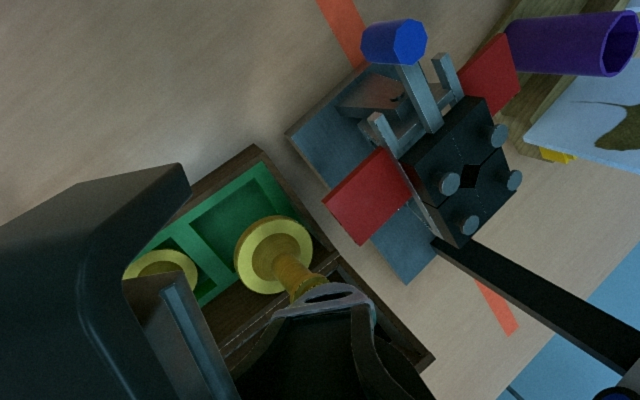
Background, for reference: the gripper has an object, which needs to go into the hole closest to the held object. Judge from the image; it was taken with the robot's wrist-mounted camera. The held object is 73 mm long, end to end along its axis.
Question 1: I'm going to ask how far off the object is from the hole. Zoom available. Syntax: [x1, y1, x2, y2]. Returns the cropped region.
[100, 120, 330, 350]
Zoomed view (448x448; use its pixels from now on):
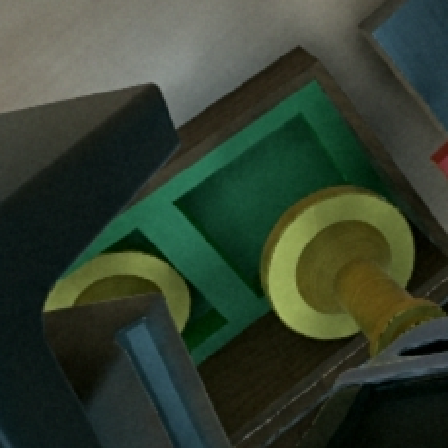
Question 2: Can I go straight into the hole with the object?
Not yet. Tilt the object's back end 4.9 degrees toward the bottom of the picture, pivoting on its leading end. Move the object 5.9 mm to the left. Then slide it straight in.
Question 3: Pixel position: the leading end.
(336, 258)
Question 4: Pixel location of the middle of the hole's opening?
(279, 208)
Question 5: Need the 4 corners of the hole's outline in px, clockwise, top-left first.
(170, 202), (301, 110), (372, 214), (259, 300)
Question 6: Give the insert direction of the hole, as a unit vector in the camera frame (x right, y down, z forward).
[-0.44, -0.35, 0.83]
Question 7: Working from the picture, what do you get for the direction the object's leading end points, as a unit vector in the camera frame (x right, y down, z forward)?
[-0.47, -0.26, 0.84]
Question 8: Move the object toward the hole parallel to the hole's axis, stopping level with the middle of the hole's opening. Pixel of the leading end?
(298, 206)
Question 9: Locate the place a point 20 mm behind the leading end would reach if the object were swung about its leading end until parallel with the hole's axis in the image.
(364, 298)
